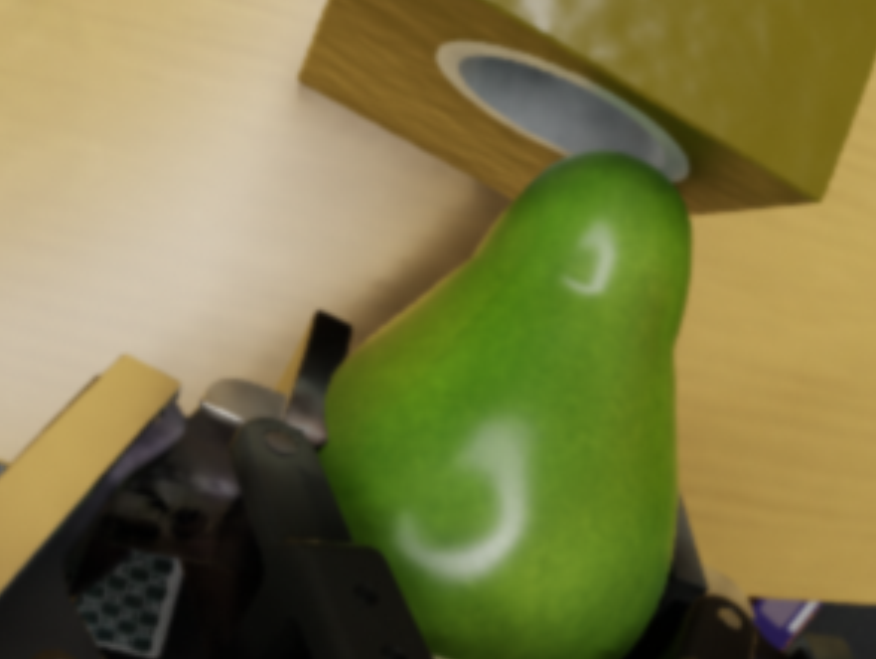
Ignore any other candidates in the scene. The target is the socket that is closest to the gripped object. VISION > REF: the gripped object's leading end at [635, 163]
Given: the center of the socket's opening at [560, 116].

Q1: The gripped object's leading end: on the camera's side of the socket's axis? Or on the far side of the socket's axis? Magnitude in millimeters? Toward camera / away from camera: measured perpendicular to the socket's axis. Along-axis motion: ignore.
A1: far side, 5.0 mm

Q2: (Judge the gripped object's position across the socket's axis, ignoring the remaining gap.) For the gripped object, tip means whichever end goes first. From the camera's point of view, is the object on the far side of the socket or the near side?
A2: The far side

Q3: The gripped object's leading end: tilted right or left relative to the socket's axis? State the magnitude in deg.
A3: left, 0.9°
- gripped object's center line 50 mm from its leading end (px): [513, 429]
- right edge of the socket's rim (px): [664, 166]
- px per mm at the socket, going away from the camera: 1.7

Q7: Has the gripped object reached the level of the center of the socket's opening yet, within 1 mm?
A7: yes
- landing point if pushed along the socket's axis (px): [636, 161]
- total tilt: 1.3°
